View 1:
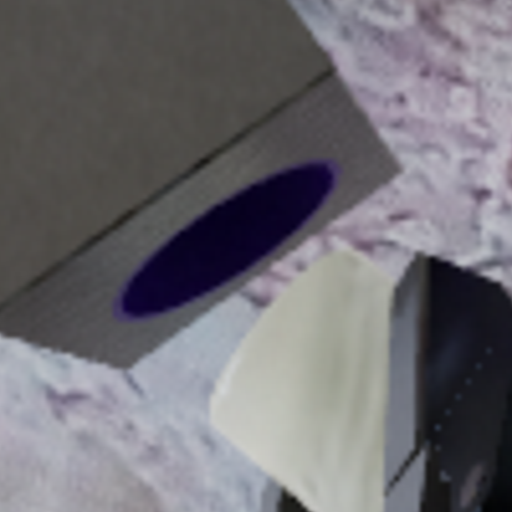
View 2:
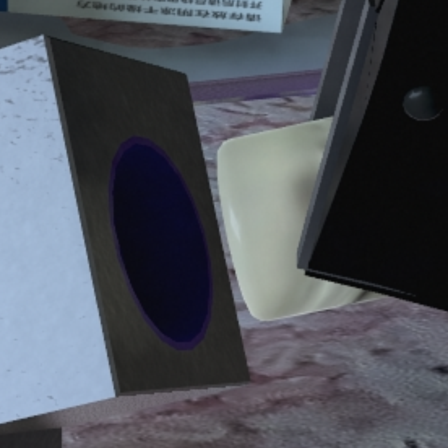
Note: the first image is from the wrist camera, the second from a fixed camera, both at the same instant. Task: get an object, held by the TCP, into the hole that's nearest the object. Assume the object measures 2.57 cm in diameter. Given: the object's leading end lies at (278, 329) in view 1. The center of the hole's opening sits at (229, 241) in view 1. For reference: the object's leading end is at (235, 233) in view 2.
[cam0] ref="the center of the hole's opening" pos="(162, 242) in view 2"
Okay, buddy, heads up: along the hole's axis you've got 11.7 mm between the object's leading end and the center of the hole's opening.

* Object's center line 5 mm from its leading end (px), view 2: (269, 225)
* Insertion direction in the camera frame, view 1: [-0.56, -0.77, 0.31]

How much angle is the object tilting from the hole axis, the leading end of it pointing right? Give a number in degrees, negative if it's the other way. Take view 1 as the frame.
-16.1

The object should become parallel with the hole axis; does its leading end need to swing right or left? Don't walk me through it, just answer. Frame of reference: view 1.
Right
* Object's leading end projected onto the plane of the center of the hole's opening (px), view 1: (225, 249)
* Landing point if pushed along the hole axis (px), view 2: (161, 252)

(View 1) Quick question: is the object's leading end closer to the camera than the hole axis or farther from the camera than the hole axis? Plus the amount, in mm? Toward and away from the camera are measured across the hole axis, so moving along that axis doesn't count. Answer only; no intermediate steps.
Farther, 2 mm

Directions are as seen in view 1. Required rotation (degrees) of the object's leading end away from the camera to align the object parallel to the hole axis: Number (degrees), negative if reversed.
-0.9
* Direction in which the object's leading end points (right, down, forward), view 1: [-0.77, -0.58, 0.27]
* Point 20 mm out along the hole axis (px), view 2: (289, 208)
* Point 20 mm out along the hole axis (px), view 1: (323, 382)
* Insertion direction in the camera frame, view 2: [-0.88, 0.23, 0.42]

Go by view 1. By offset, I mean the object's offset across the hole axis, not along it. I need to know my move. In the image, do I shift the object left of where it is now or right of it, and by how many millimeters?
Right of it, 1 mm

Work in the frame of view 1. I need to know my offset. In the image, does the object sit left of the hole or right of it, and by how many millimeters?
Left of it, 1 mm

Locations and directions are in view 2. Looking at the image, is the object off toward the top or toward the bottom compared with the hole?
It's off toward the bottom of the image.

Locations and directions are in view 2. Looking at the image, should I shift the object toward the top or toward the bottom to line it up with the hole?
Shift it toward the top of the image.
